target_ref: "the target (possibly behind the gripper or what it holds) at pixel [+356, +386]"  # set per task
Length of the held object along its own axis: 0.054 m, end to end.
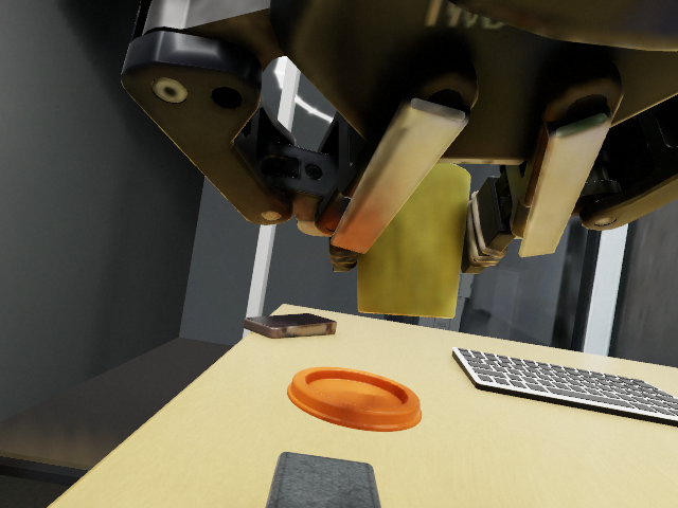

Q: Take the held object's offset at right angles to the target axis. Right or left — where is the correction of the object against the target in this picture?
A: Left
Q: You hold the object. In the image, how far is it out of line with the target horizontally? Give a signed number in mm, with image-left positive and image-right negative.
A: -13.9 mm
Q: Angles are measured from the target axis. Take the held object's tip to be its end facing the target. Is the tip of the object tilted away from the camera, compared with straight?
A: No
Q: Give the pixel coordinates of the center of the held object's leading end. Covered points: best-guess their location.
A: (405, 315)
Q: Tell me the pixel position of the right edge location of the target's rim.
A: (408, 397)
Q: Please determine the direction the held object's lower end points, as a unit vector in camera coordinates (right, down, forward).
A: [-0.07, 0.99, -0.14]
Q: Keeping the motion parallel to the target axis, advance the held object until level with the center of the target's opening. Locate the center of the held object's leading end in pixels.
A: (392, 394)
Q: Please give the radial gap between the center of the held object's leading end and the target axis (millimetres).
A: 13.9 mm
